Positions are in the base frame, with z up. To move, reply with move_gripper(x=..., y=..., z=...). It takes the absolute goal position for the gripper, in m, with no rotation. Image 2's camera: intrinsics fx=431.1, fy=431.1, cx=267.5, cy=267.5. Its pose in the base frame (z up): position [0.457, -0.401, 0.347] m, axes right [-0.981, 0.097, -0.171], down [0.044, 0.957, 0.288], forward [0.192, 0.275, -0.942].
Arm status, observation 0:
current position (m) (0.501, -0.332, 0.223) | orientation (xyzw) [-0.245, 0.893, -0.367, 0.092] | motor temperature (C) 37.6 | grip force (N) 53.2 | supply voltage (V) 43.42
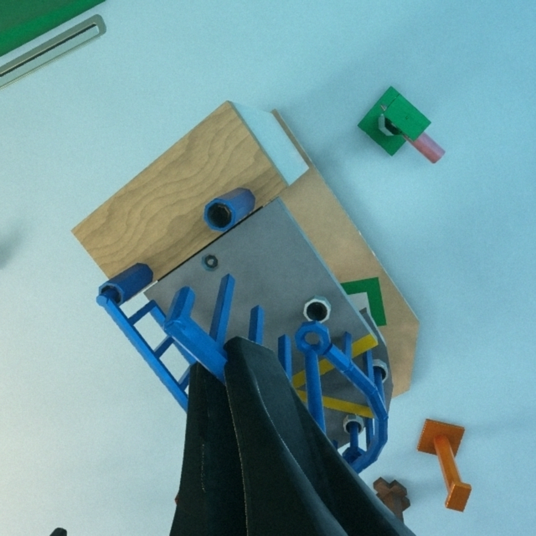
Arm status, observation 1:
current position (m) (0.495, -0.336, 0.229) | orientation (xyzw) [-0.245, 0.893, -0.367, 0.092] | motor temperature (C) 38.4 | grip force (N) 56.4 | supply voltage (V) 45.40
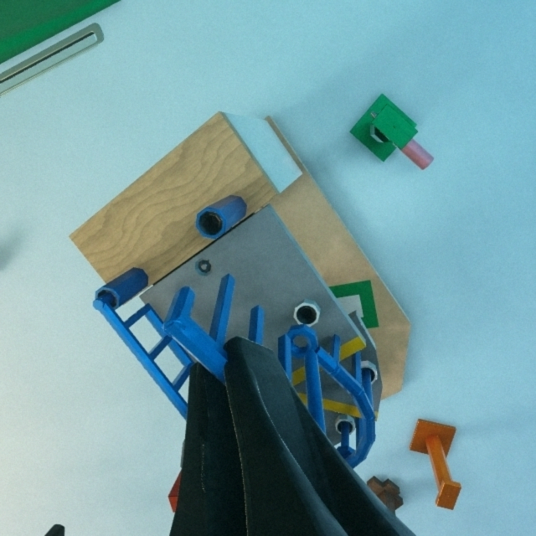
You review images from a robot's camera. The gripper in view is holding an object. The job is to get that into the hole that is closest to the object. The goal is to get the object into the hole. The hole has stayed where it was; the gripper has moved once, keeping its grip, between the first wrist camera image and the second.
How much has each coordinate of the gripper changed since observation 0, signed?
(-0.006, -0.004, 0.006)
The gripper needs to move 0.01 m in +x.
move_gripper(x=0.505, y=-0.336, z=0.229)
